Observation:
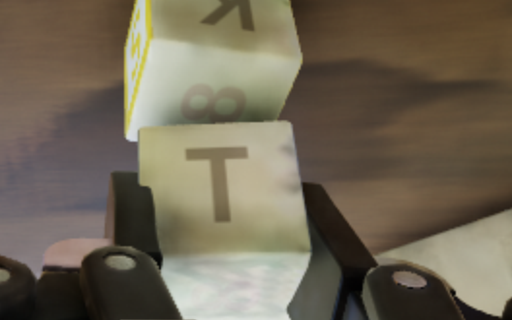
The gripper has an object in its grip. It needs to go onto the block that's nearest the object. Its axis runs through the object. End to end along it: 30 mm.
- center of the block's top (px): x=209, y=103
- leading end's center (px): x=211, y=168
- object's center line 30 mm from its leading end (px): x=221, y=294
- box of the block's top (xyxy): [123, 37, 306, 162]
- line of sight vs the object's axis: 52°
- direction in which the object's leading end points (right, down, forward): [0.05, -0.78, 0.62]
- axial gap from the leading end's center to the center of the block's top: 2.7 mm
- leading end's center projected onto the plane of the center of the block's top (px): x=210, y=158
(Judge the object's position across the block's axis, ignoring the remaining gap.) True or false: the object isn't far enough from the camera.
False
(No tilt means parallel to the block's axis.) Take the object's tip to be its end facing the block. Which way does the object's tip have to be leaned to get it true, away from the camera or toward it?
Away
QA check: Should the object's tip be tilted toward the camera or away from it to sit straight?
The tip should be tilted 4° away from the camera.
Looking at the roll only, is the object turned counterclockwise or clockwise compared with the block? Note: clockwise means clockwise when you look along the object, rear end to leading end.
counterclockwise
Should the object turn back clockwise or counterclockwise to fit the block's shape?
clockwise
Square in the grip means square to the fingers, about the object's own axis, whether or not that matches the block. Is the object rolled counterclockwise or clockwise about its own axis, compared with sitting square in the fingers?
counterclockwise
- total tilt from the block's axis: 4°
